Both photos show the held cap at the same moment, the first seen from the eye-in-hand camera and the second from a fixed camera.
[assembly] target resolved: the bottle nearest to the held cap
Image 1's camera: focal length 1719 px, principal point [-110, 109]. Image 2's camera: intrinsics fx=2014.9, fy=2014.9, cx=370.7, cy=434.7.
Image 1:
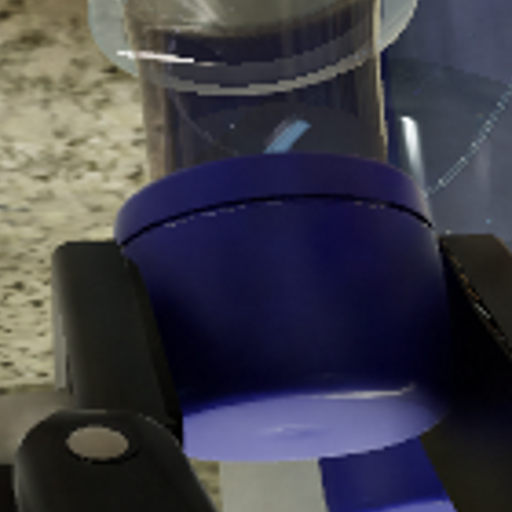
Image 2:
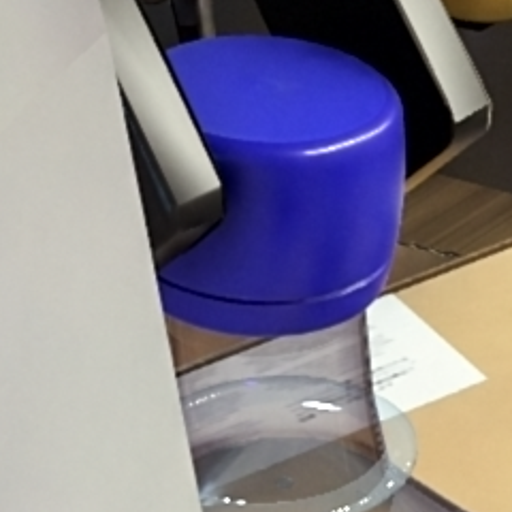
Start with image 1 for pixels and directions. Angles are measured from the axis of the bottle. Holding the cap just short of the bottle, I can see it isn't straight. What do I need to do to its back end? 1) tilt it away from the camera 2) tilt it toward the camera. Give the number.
2
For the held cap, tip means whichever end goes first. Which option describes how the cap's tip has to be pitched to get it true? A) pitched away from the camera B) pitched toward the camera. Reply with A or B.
A
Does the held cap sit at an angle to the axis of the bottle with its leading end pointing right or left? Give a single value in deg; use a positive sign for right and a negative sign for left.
-1.1
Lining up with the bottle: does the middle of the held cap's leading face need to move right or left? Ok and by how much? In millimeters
Right, 0.6 mm
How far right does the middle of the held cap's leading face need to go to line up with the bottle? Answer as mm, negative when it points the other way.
0.6
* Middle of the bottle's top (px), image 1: [266, 164]
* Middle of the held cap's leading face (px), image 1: [264, 206]
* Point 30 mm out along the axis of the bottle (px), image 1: [296, 460]
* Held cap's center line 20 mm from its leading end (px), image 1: [289, 411]
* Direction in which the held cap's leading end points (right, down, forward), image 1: [-0.02, -0.91, 0.41]
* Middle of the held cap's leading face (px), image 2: [255, 269]
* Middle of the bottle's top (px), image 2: [263, 306]
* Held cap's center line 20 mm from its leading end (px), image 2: [264, 102]
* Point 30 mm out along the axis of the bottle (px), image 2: [245, 46]
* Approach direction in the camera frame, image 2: [0.03, 0.86, 0.52]
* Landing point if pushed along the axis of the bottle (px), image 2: [257, 307]
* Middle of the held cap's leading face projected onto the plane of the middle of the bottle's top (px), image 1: [260, 163]
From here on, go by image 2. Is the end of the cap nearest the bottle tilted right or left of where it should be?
left
